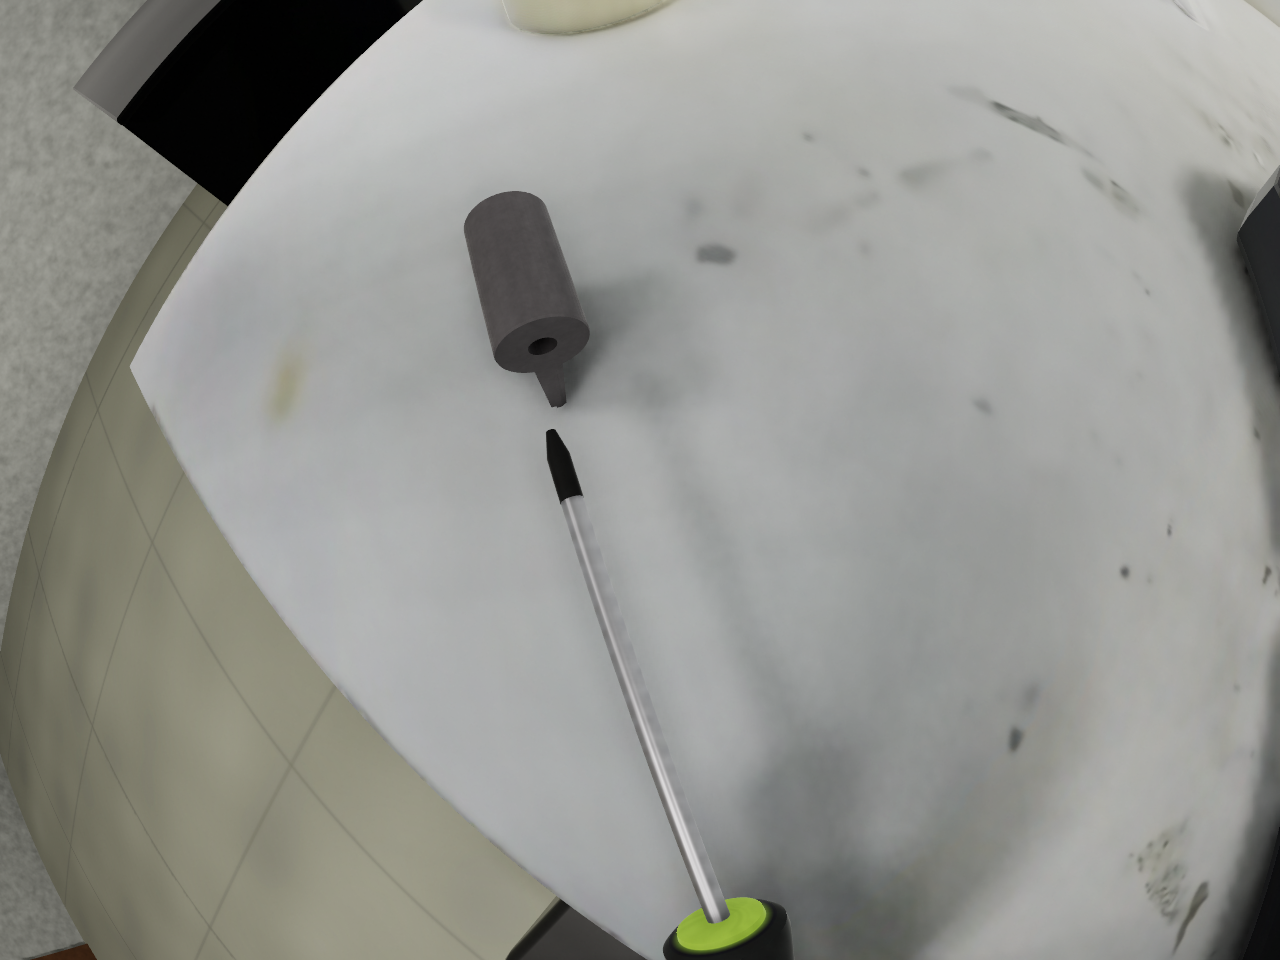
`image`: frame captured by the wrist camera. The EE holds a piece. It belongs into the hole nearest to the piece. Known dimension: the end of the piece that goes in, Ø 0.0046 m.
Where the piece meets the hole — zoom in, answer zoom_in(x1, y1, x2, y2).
zoom_in(330, 250, 690, 610)
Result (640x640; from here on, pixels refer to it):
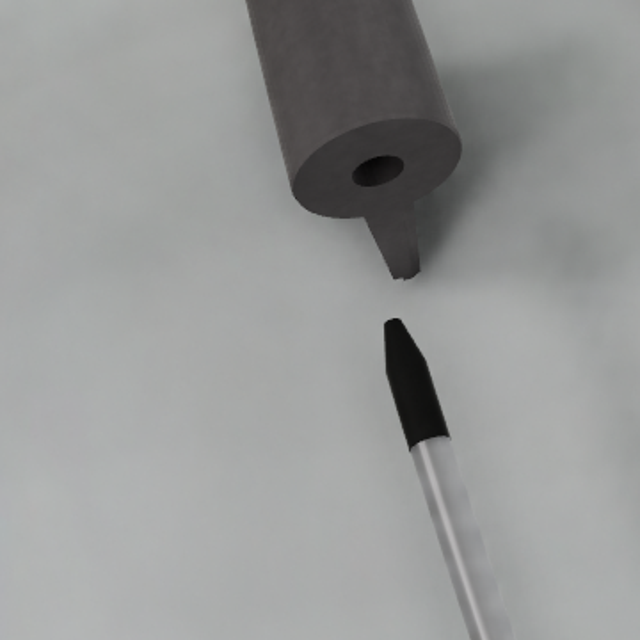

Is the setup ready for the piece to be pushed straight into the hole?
No. Move the piece 3.5 mm right and 5.0 mm farther from the camera. Then slide it straight in.
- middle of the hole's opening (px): [378, 171]
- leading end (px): [391, 318]
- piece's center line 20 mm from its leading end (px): [444, 489]
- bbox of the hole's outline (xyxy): [351, 155, 404, 186]
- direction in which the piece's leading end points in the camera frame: [-0.32, -0.90, 0.28]
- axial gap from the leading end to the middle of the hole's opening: 21.4 mm
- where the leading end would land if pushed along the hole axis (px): [344, 158]
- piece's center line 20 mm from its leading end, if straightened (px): [444, 490]
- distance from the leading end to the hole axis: 6.1 mm
